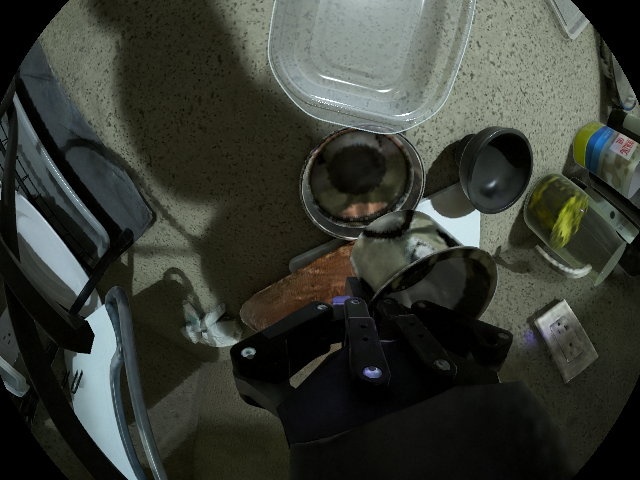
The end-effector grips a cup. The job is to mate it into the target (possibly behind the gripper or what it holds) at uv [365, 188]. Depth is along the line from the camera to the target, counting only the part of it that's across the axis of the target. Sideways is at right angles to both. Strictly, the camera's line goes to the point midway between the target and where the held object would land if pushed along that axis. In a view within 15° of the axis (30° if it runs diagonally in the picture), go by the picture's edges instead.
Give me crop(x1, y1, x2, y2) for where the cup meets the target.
crop(200, 100, 510, 410)
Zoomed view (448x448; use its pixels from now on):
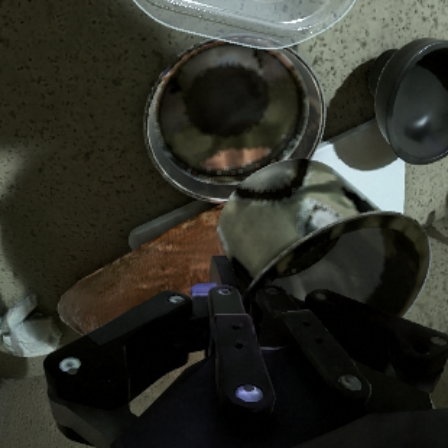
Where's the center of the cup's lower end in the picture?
(286, 223)
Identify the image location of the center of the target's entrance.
(238, 128)
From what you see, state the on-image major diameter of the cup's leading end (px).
139 px
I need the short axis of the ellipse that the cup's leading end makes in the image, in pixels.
107 px
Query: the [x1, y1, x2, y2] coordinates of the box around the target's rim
[147, 38, 322, 200]
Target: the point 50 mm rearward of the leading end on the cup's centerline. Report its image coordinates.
(318, 276)
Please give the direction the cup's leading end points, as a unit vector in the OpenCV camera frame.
[-0.07, -0.48, 0.88]
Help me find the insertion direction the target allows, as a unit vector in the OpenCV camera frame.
[-0.05, -0.61, 0.79]
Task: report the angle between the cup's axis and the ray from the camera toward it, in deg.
39°
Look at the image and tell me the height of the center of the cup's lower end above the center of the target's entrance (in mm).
69.4 mm
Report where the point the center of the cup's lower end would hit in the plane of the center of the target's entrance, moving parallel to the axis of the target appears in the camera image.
(258, 163)
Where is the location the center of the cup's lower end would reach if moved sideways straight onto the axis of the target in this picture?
(265, 183)
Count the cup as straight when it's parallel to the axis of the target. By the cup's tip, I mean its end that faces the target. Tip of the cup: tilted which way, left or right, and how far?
5° to the left
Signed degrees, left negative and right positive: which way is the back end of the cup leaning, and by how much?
+5°
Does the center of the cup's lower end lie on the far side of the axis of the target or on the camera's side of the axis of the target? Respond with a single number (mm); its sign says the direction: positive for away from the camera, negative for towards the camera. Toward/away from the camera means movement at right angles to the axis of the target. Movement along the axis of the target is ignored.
34.9
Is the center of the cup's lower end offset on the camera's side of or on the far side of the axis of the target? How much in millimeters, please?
Far side, 34.9 mm
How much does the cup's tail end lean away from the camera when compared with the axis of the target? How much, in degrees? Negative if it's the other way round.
-7
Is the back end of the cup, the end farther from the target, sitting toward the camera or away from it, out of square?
Toward the camera
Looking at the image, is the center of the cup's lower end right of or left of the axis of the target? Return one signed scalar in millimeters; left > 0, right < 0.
-1.2
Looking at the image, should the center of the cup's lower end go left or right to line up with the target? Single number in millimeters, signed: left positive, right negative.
1.2
